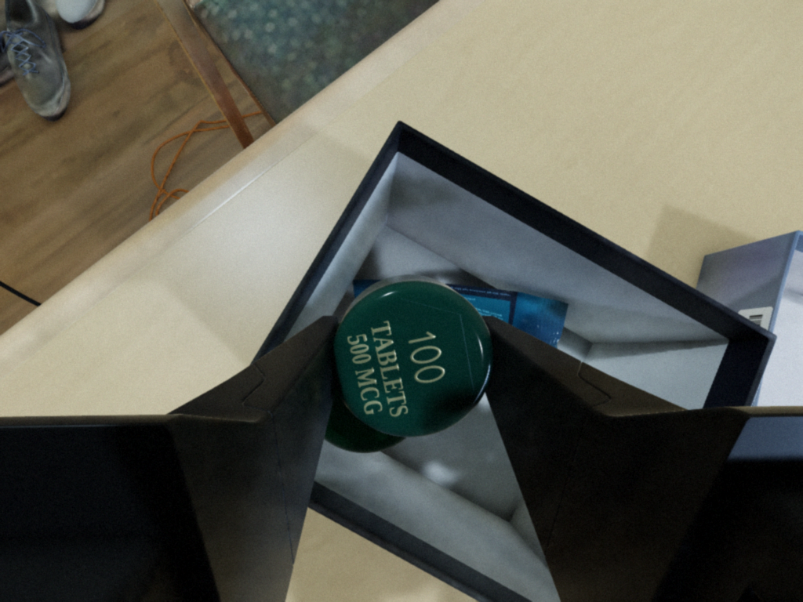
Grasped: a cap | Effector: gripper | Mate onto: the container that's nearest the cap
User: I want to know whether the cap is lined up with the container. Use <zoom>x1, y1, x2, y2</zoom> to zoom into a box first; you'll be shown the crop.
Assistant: <zoom>210, 230, 530, 550</zoom>
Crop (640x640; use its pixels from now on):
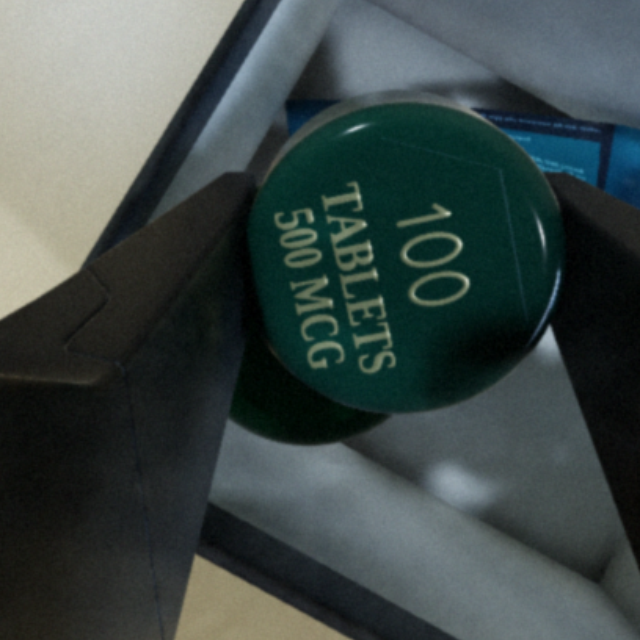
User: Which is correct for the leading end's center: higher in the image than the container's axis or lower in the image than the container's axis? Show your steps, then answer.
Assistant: Leading end at [396, 226], container at [314, 323]
Gap along the axis ≈ 13.6 mm
Pushed straight on, it lands at [386, 227]
Its miss has a component of 95.5 px up in the image
Scale that way ≈ 6.41 px/mm
Offset = 95.5 / 6.41 = 14.9 mm
=> Higher
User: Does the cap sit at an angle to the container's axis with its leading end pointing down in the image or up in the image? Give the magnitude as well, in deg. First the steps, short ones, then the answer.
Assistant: Leading end at [396, 226]
10 mm back along its center line: [402, 248]
If it were straight, that would be at [405, 225]
The difference has a component of 22.9 px down in the image
At about 7.75 px/mm, that's 22.9 / 7.75 = 3.0 mm
Its tail end leans asin(3.0 / 10) = 17° that way, so its leading end points up in the image
=> Up, 17°
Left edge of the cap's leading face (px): [256, 224]
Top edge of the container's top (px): [315, 222]
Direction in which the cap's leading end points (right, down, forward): [-0.06, -0.18, 0.98]
